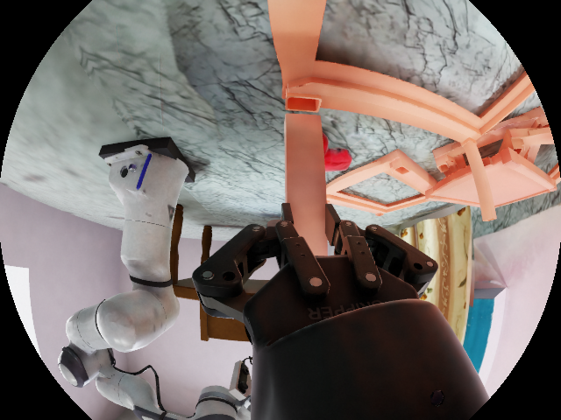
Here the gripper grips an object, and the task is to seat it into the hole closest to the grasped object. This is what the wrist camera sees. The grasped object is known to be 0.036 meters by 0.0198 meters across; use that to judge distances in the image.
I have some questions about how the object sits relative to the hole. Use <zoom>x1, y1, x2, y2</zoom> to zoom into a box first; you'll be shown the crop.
<zoom>210, 60, 410, 260</zoom>
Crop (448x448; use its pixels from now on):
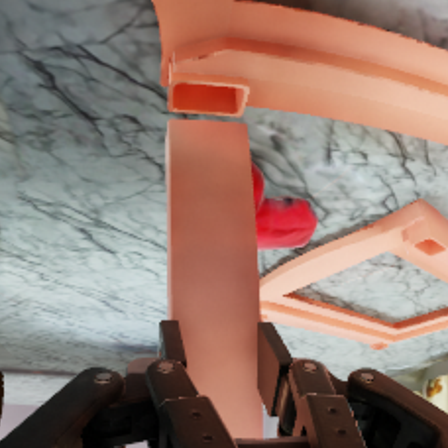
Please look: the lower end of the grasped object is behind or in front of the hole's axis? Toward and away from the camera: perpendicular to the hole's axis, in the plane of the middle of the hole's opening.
In front
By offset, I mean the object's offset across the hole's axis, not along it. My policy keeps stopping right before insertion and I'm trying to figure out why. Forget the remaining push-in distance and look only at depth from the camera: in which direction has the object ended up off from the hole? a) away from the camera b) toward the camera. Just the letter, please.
b
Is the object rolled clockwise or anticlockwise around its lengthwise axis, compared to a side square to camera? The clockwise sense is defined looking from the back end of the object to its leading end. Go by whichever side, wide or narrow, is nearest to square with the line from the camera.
Clockwise
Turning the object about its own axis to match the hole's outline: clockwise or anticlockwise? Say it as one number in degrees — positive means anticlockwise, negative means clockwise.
0.7
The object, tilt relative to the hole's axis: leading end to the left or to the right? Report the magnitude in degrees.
Left, 0.4°
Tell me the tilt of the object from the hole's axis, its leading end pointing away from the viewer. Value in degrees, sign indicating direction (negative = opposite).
-8.6
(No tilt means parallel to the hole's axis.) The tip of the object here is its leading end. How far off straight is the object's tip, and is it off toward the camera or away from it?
8.6°, toward the camera
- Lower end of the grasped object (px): (205, 132)
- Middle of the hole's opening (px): (208, 98)
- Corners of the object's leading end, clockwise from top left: (168, 118), (248, 123), (238, 145), (165, 141)
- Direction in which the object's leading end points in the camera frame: [0.00, -0.99, 0.12]
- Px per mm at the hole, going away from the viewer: 1.3
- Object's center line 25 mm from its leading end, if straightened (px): (207, 174)
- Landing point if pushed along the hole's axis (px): (203, 88)
